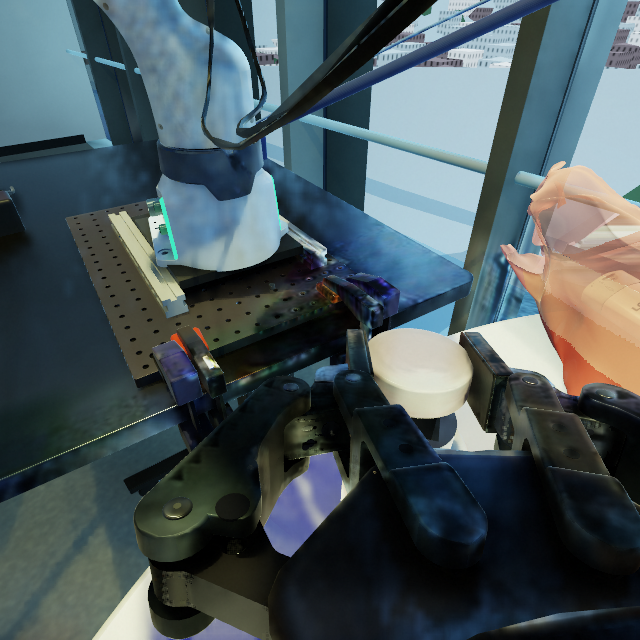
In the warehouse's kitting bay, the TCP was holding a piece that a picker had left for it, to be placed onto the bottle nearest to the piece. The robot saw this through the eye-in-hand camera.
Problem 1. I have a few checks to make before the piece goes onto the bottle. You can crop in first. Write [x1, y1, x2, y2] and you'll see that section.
[300, 310, 490, 500]
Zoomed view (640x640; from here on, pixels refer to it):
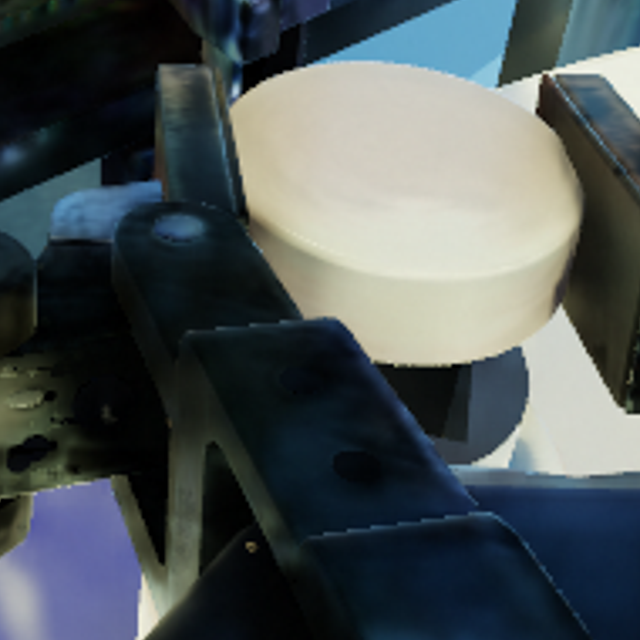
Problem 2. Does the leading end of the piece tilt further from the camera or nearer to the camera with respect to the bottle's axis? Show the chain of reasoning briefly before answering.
Leading end at (382, 242)
10 mm back along its center line: (394, 171)
If it were straight, that would be at (395, 178)
The difference has a component of 6.9 px further from the camera
At about 6.1 px/mm, that's 6.9 / 6.1 = 1.1 mm
Its upper end leans asin(1.1 / 10) = 6° that way, so its leading end points nearer to the camera
Answer: Nearer
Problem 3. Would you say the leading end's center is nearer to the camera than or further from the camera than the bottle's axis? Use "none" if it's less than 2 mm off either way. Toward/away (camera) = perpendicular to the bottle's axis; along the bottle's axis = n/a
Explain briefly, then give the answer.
Leading end at (382, 242), bottle at (385, 356)
Gap along the axis ≈ 22.7 mm
Pushed straight on, it lands at (356, 373)
Its miss has a component of 23.6 px nearer to the camera
Scale that way ≈ 6.21 px/mm
Offset = 23.6 / 6.21 = 3.8 mm
Answer: Nearer
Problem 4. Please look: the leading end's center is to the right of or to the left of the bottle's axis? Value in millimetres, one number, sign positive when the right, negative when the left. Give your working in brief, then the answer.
Leading end at (382, 242), bottle at (385, 356)
Gap along the axis ≈ 22.7 mm
Pushed straight on, it lands at (356, 373)
Its miss has a component of 24.9 px to the left
Scale that way ≈ 8.37 px/mm
Offset = 24.9 / 8.37 = 3.0 mm
Answer: -3.0
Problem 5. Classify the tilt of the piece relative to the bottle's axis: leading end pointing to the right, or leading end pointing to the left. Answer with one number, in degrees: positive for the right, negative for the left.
1
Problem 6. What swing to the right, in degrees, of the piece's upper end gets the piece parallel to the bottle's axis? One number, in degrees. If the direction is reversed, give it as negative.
1
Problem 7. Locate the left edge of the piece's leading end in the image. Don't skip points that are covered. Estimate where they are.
(210, 205)
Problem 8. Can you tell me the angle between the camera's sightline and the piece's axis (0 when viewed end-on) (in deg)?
52
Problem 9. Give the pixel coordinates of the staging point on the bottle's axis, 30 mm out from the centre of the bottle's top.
(423, 179)
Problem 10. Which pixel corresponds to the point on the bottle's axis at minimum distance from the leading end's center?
(413, 226)
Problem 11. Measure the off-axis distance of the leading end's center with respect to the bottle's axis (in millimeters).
4.8
